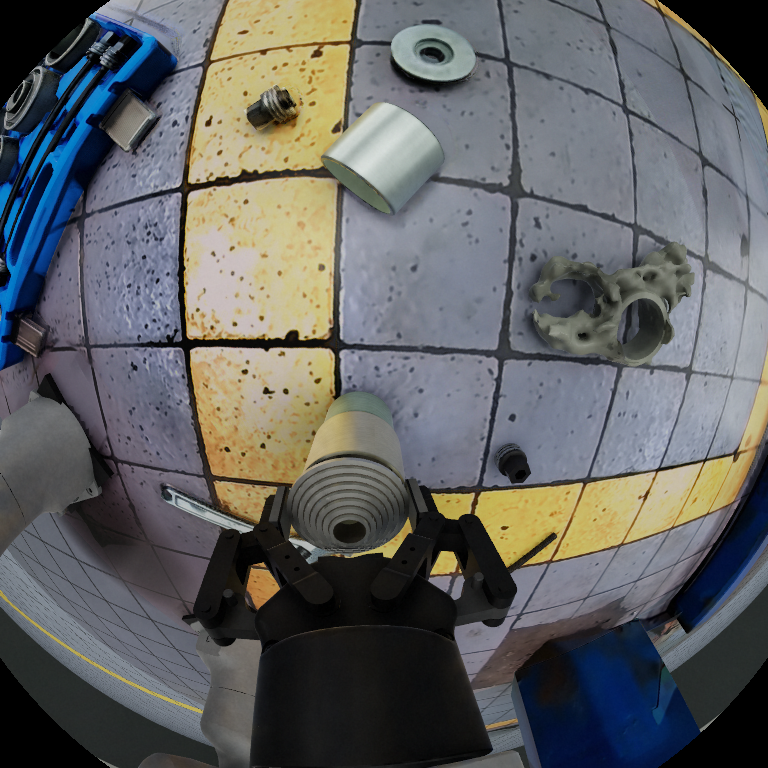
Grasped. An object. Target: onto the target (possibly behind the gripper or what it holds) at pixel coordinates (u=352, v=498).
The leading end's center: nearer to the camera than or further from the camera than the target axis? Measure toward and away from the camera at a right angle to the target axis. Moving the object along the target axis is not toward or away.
Further
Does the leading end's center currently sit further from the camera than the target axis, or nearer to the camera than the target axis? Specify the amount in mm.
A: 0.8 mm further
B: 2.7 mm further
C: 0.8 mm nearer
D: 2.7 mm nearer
B
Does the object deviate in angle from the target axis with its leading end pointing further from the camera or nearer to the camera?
Further
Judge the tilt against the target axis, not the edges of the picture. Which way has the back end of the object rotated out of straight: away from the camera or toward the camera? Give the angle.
Toward the camera, 2°
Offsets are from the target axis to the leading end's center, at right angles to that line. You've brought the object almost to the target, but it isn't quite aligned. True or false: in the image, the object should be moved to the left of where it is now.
False
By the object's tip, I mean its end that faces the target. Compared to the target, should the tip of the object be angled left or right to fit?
Right.
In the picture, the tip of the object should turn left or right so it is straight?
right
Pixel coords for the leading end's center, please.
[348, 509]
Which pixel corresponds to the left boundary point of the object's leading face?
[287, 505]
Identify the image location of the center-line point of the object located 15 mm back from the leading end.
[349, 525]
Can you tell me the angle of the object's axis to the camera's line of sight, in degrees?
39
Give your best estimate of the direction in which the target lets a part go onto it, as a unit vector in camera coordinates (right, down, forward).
[-0.03, -0.32, 0.95]
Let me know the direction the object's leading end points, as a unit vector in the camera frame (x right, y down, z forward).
[-0.12, -0.30, 0.95]
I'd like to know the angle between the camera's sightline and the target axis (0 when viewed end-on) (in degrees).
39
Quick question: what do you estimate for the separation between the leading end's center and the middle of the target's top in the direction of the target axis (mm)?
7.5
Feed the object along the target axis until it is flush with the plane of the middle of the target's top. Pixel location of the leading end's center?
[349, 501]
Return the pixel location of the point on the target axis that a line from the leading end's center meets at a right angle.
[351, 506]
